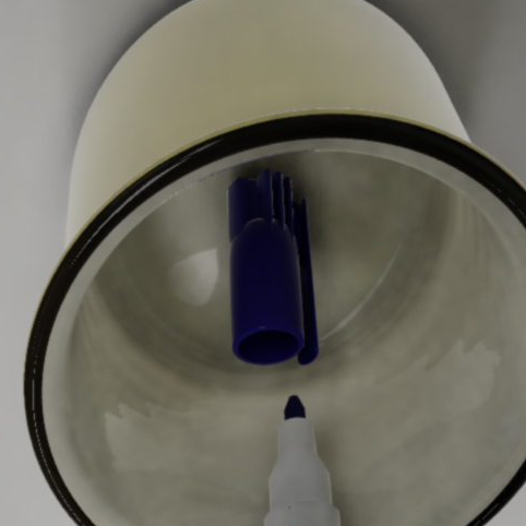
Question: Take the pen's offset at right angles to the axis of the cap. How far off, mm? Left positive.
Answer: -4.8 mm
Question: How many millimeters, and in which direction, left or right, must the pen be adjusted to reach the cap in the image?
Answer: 4.8 mm, left
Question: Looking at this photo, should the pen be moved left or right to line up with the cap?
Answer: It should be moved left.
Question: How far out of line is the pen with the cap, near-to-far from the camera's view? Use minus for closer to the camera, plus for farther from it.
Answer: -2.5 mm
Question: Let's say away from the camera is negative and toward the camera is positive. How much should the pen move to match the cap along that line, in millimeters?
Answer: -2.5 mm
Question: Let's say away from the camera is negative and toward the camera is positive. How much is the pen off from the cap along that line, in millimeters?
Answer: +2.5 mm
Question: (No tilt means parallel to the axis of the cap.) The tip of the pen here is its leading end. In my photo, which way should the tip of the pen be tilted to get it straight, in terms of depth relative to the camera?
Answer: Toward the camera
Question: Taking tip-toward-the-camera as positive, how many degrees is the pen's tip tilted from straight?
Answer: -7 degrees
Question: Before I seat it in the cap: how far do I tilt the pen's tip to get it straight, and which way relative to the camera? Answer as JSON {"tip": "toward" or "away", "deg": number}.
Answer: {"tip": "toward", "deg": 7}
